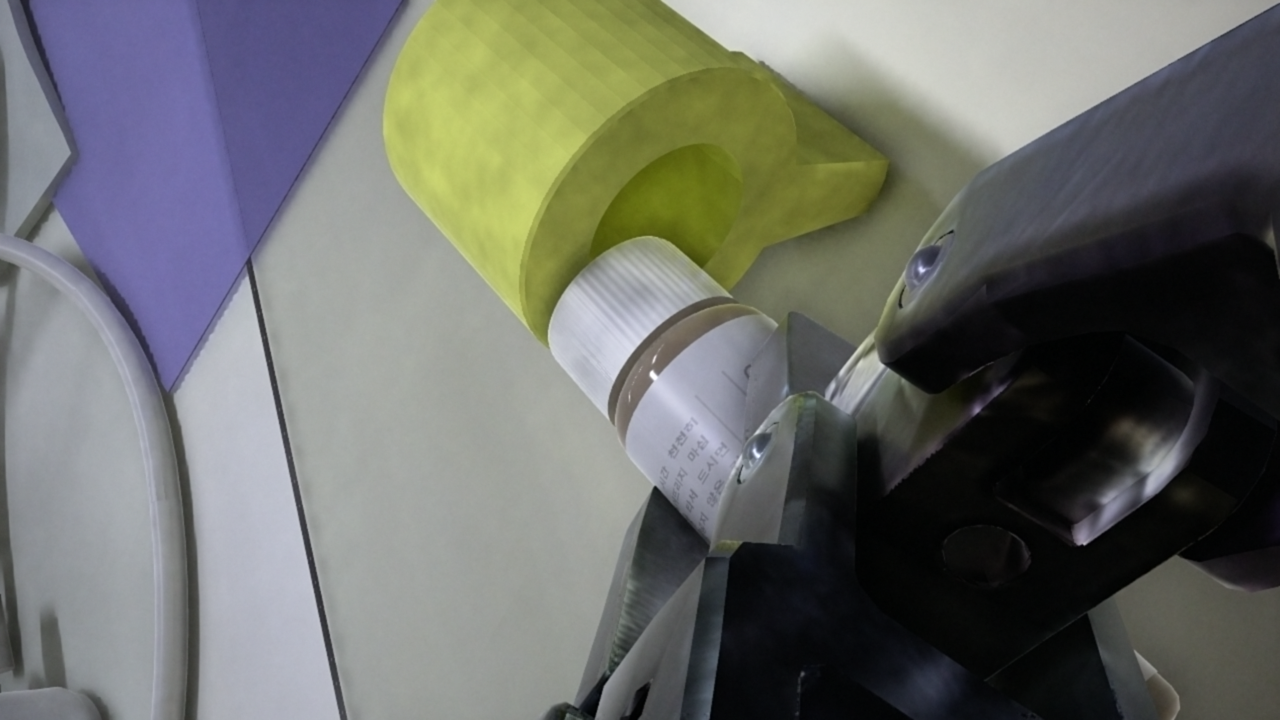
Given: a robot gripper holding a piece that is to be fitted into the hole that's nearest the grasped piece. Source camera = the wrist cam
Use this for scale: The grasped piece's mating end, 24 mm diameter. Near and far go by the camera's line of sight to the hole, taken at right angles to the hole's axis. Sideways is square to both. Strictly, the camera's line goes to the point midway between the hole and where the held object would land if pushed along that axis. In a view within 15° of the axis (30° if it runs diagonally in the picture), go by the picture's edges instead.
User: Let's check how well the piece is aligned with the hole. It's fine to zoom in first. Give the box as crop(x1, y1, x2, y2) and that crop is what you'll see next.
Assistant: crop(360, 0, 830, 470)
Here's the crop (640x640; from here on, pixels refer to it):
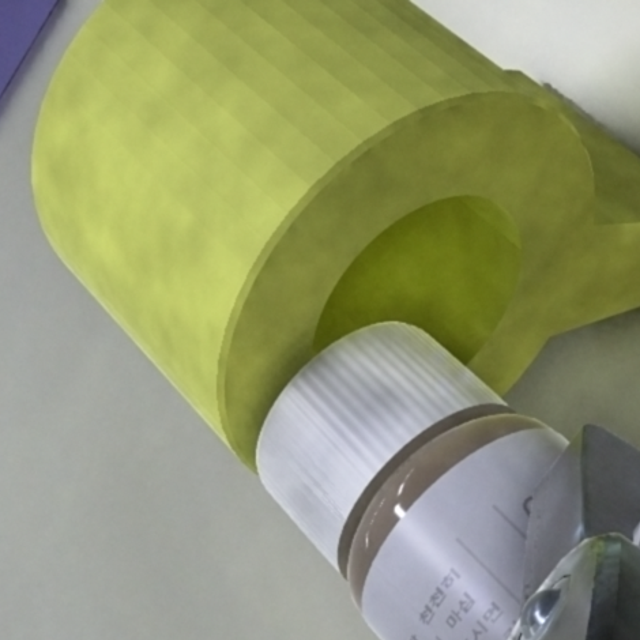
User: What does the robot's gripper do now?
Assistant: Tilt the piece's tail end 4° to the near side, pivoting on its leading end. Move the piece 11.6 mm toward the top of the picture. Then guide it straight in.
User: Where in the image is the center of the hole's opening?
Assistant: x=420, y=309
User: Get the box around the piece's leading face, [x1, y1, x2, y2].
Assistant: [252, 317, 431, 494]
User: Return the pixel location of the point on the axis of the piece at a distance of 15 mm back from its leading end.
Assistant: x=445, y=510
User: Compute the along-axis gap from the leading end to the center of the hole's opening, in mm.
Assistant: 1.7 mm
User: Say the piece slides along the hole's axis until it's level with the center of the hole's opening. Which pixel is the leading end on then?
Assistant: x=333, y=398
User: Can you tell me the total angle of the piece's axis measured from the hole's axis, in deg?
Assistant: 4°
